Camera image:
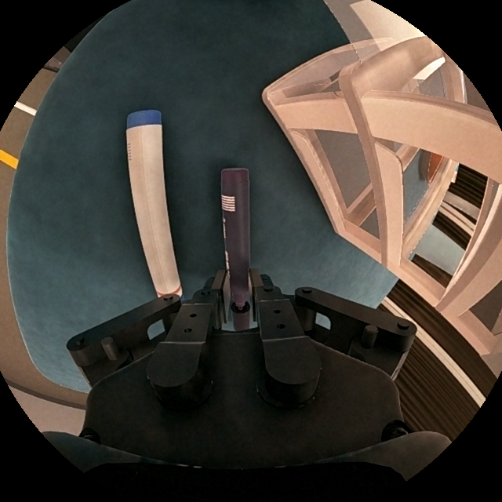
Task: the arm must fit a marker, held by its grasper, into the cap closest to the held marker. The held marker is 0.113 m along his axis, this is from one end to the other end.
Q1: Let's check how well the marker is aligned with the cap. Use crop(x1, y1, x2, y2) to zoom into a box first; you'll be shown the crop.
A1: crop(200, 250, 300, 350)
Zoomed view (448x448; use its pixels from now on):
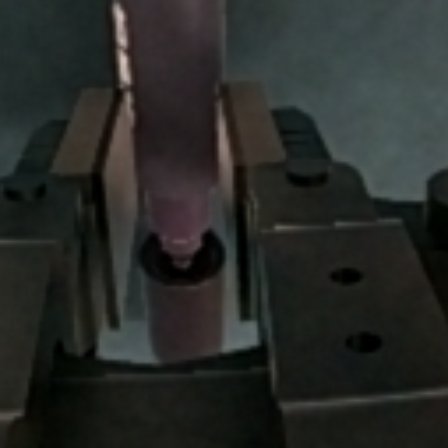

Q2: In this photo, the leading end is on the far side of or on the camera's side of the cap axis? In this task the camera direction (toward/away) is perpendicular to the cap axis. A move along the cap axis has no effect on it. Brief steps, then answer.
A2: Leading end at [182, 265], cap at [182, 253]
Gap along the axis ≈ 2.8 mm
Pushed straight in, it lands at [183, 274]
Its miss has a component of 21.3 px towards the camera
Scale that way ≈ 3.88 px/mm
Offset = 21.3 / 3.88 = 5.5 mm
Answer: camera's side

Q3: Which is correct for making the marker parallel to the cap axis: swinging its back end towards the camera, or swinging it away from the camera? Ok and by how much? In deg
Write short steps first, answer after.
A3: Leading end at [182, 265]
50 mm back along its center line: [171, 50]
If it were straight, that would be at [173, 60]
The difference has a component of 10.6 px away from the camera
At about 3.85 px/mm, that's 10.6 / 3.85 = 2.8 mm
Its back end leans asin(2.8 / 50) = 3° that way, so its leading end points towards the camera
Answer: 3° towards
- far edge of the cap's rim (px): [181, 229]
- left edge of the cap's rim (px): [150, 254]
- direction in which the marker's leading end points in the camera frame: [0.00, 0.86, 0.51]
